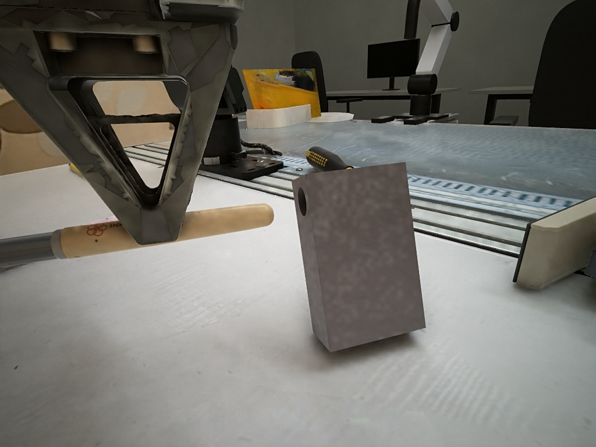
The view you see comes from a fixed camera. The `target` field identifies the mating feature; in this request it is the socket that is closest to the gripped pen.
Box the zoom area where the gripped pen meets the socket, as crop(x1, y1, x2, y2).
crop(180, 90, 340, 250)
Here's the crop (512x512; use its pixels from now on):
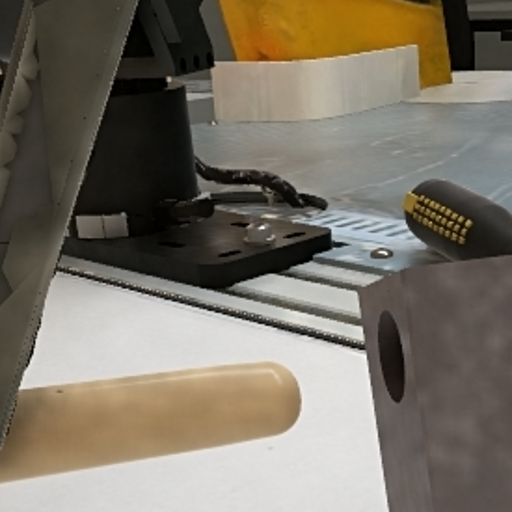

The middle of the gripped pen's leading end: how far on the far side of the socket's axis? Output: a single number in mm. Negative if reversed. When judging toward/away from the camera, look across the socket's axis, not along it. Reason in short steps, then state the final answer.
Leading end at (299, 394), socket at (391, 356)
Gap along the axis ≈ 11.6 mm
Pushed straight in, it lands at (379, 382)
Its miss has a component of 14.9 px farther from the camera
Scale that way ≈ 1.82 px/mm
Offset = 14.9 / 1.82 = 8.2 mm
=> 8.2

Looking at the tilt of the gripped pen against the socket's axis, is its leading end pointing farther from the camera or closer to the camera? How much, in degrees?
farther, 1°

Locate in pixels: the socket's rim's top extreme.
(384, 309)

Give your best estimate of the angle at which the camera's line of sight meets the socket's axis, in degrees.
75°

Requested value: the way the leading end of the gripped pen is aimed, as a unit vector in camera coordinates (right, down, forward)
[0.96, -0.15, 0.24]

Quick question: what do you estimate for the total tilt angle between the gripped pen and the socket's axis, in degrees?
1°
